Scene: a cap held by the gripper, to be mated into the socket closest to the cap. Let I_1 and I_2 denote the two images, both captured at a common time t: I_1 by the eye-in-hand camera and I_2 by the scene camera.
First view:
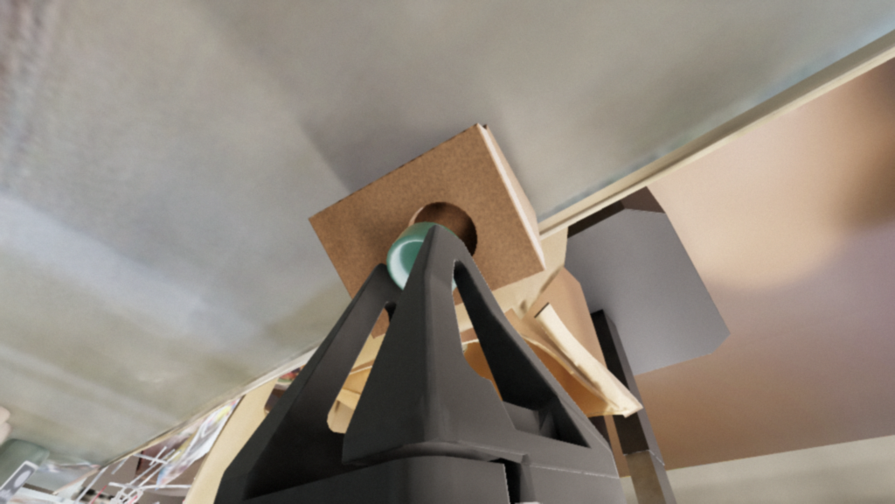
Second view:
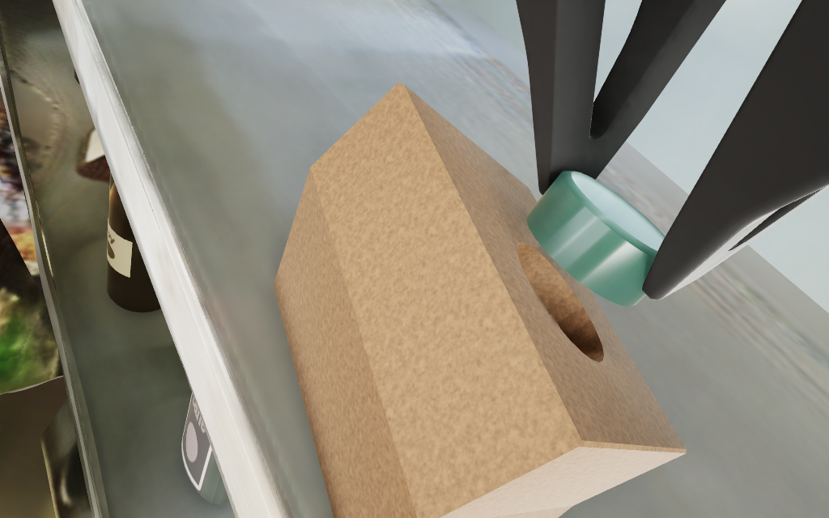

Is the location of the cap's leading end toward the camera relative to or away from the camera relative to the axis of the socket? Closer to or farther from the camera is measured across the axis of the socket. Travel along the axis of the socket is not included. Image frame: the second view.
Toward
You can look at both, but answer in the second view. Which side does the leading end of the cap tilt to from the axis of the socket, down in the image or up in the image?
Down
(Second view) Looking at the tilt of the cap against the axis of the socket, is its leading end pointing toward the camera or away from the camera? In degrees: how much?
8° away
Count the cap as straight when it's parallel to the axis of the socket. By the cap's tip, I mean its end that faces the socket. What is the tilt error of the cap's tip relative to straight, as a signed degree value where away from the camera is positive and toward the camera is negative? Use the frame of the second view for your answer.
+8°
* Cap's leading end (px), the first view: [430, 254]
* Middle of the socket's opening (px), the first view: [441, 238]
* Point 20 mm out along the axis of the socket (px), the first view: [428, 249]
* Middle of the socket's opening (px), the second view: [560, 299]
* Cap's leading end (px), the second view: [581, 256]
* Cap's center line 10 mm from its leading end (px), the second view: [615, 219]
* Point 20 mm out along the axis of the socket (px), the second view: [645, 245]
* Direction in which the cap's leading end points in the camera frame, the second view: [-0.53, 0.72, 0.45]
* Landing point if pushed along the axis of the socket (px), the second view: [545, 280]
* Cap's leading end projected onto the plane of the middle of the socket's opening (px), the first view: [436, 249]
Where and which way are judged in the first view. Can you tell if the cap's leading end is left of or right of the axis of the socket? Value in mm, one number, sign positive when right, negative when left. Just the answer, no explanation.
-2.1
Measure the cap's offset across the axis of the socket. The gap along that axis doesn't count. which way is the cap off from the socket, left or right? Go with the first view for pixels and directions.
left
